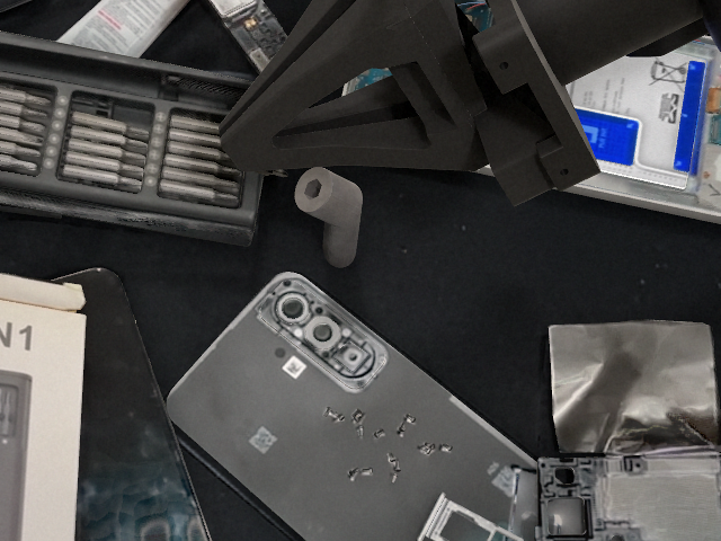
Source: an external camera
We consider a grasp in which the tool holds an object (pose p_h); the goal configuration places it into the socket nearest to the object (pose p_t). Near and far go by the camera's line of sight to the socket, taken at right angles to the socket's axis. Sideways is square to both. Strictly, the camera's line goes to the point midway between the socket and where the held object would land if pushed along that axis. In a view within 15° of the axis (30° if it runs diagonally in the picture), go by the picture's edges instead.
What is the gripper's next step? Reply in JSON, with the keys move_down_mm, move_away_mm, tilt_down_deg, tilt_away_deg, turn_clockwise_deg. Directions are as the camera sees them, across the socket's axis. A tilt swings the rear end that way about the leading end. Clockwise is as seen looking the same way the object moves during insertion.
{"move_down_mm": 0.4, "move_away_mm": 4.0, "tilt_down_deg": -5, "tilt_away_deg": 5, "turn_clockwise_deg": 0}
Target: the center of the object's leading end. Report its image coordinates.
x=286, y=175
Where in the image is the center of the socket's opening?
x=312, y=189
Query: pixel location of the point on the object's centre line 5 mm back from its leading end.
x=277, y=171
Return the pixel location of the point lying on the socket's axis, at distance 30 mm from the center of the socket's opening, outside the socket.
x=254, y=160
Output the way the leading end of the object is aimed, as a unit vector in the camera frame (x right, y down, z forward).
[0.58, 0.15, 0.80]
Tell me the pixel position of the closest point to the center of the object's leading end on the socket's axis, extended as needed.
x=278, y=172
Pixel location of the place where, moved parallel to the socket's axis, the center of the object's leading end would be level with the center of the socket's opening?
x=321, y=192
